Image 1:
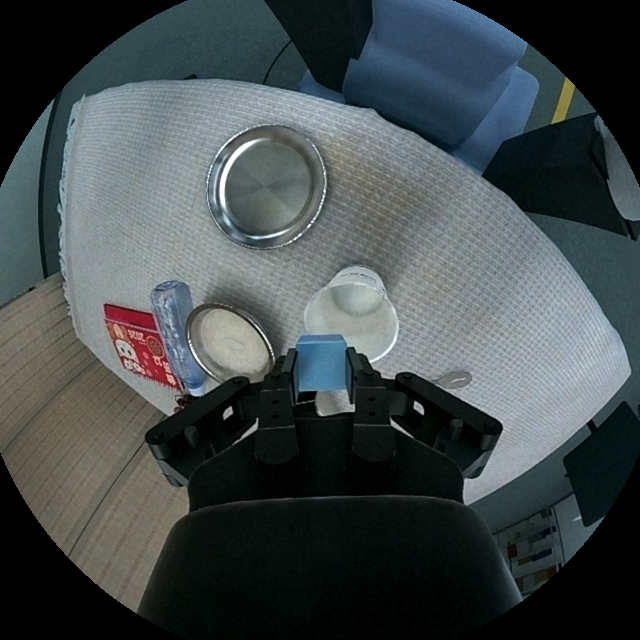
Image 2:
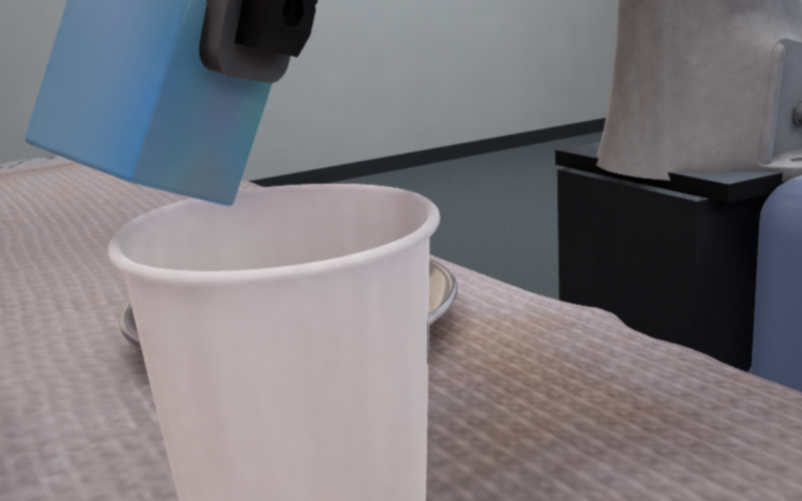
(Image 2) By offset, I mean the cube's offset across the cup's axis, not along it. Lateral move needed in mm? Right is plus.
27.9 mm
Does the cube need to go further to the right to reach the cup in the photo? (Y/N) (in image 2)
Y
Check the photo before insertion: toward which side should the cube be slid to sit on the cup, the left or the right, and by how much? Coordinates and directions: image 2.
The right, 27.9 mm
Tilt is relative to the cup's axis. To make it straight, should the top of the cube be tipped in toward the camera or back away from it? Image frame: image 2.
It should be tipped 8 degrees in toward the camera.
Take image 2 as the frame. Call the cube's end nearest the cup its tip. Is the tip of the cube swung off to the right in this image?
No.
